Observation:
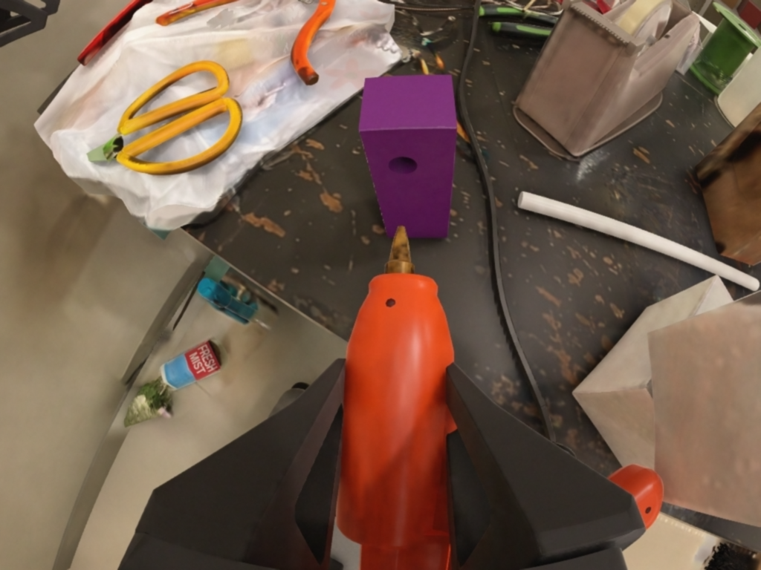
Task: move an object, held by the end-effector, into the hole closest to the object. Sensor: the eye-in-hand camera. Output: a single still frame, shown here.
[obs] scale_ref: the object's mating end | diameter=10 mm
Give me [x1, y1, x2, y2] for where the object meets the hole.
[290, 110, 530, 350]
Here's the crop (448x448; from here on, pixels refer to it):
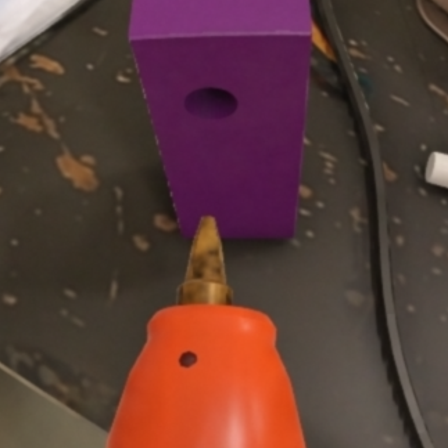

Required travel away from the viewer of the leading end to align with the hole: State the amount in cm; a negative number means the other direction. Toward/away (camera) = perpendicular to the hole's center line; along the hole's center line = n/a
0.2

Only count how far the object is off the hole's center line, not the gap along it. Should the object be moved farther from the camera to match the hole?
Yes

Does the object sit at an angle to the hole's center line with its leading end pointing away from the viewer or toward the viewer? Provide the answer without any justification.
Toward
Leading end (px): (208, 218)
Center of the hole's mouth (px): (210, 104)
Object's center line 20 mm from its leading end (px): (203, 322)
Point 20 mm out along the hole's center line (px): (208, 185)
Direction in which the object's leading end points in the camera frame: [0.06, -0.97, 0.22]
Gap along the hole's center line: 2.8 cm
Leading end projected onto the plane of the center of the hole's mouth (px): (211, 96)
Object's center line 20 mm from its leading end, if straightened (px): (204, 320)
